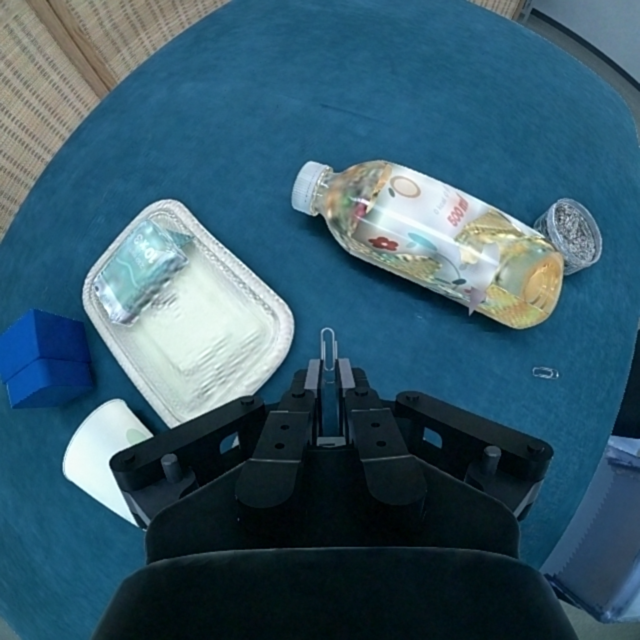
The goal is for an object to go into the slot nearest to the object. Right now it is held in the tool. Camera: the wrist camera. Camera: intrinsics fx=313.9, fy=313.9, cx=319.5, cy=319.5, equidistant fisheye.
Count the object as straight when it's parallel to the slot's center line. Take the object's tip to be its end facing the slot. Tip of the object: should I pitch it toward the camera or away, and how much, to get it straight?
Away, 12°
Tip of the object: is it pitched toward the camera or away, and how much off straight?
Toward, 12°
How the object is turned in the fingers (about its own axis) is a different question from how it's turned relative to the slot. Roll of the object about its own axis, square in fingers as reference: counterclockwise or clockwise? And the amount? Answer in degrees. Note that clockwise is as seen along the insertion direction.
Unclear from this view: somewhere between 10° clockwise and 21° counterclockwise. I'd look again from closer, or from another side.
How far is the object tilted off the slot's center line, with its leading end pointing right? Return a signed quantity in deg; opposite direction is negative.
0
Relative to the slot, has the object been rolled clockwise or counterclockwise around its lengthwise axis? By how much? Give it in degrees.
Hard to tell from this view: somewhere between 7° clockwise and 23° counterclockwise. A closer look or another angle would help.
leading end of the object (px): (329, 383)
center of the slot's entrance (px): (327, 444)
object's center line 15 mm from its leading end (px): (329, 354)
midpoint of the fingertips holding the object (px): (329, 382)
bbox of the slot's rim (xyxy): [318, 443, 335, 446]
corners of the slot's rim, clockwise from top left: (318, 443), (335, 443), (335, 445), (318, 446)
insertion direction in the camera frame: [0.03, 0.98, 0.20]
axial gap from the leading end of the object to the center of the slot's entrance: 38 mm
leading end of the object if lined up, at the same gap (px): (325, 383)
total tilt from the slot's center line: 12°
